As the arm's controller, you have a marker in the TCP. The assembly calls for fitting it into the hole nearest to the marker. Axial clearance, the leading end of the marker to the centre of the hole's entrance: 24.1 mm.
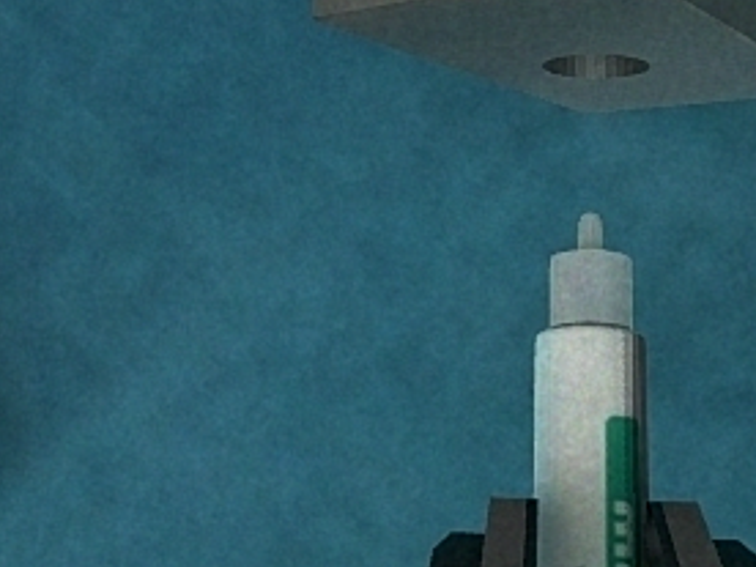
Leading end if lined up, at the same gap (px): (594, 215)
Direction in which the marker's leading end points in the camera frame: [0.03, -0.94, 0.35]
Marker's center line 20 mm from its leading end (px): (590, 342)
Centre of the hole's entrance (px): (596, 66)
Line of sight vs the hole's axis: 77°
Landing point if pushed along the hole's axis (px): (592, 60)
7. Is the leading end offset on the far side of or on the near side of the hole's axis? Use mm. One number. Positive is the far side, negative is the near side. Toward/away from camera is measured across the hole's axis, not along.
-4.7
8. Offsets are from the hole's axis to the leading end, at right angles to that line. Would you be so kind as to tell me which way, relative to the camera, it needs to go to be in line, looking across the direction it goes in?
Away from the camera
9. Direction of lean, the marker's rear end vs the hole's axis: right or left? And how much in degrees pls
1° right
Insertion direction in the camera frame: [0.03, -0.99, 0.15]
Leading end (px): (590, 212)
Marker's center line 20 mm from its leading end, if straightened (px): (588, 344)
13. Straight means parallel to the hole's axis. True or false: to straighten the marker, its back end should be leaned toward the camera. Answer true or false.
false
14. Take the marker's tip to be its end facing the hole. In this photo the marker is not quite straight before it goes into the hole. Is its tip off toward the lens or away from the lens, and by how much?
Away from the lens, 12°
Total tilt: 12°
